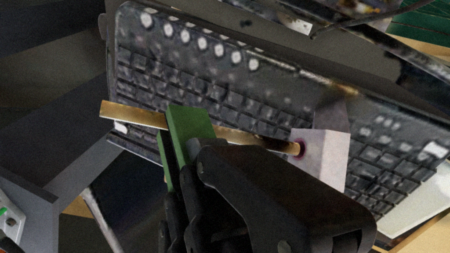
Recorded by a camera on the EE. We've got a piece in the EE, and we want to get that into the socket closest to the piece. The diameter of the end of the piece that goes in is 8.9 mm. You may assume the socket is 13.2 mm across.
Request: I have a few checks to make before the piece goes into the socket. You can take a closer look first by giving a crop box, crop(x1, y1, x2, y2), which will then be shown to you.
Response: crop(230, 100, 330, 200)
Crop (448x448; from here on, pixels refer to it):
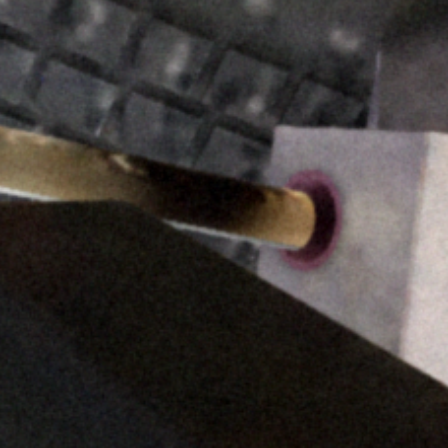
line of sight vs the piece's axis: 54°
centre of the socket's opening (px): [306, 220]
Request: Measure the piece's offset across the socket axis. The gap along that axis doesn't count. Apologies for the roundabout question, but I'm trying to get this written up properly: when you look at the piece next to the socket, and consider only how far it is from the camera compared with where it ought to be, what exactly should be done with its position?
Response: Move it farther from the camera
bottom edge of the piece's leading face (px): [292, 250]
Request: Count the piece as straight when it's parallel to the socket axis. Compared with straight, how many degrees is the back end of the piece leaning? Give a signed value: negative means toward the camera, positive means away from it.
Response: +3°
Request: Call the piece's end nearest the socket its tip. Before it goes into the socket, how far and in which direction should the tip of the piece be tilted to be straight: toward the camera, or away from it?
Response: 3° away from the camera
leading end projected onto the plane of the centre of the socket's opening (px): [318, 224]
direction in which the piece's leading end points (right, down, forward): [0.91, 0.20, 0.36]
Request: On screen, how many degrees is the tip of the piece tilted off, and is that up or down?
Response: 4°, down
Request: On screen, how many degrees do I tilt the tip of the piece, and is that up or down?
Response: 4°, up
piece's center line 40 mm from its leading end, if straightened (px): [70, 192]
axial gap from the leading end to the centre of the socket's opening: 4.1 mm
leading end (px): [297, 221]
